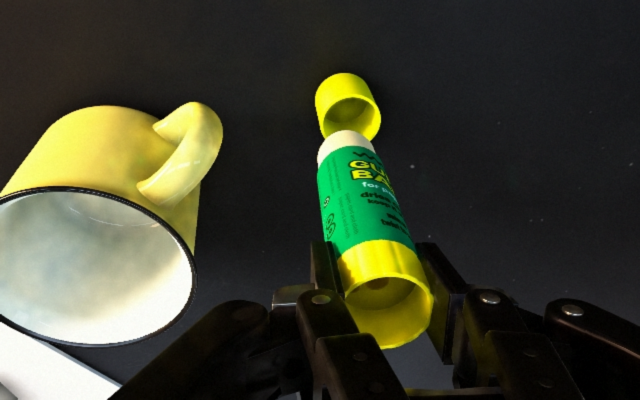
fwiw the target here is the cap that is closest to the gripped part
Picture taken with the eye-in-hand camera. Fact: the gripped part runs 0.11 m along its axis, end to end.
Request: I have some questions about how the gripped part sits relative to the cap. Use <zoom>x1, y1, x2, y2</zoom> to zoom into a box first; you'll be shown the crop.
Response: <zoom>180, 60, 450, 330</zoom>
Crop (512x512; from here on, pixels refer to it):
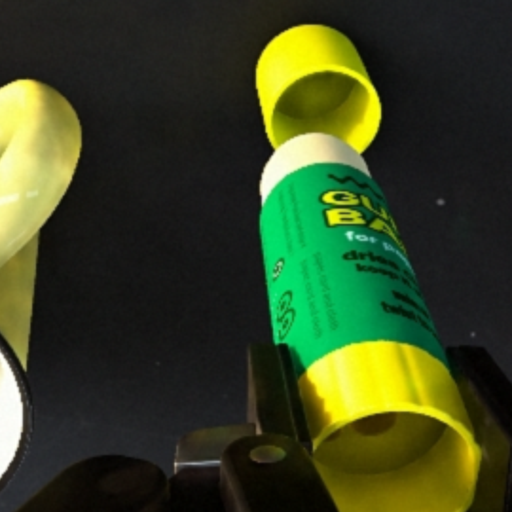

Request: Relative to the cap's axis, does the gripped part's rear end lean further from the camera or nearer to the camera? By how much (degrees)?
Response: Nearer, 7°

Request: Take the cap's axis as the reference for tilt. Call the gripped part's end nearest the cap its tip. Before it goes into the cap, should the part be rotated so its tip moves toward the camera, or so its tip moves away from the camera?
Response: It should be rotated so its tip moves toward the camera.

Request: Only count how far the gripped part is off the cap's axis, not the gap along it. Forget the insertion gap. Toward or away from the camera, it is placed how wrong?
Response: Too far away from the camera

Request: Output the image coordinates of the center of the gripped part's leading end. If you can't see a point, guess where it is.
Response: (313, 177)

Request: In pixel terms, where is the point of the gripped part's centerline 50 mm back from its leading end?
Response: (338, 280)

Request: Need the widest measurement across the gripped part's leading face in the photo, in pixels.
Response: 99 px

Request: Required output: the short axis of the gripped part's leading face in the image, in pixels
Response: 89 px

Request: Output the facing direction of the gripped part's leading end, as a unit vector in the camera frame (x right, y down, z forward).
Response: [-0.06, -0.50, 0.86]

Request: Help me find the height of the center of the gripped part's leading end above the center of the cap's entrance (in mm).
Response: 19 mm

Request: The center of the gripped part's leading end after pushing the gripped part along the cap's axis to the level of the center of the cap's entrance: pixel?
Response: (302, 141)

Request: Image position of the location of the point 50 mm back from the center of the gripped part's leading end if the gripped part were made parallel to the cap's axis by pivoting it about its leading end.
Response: (348, 300)
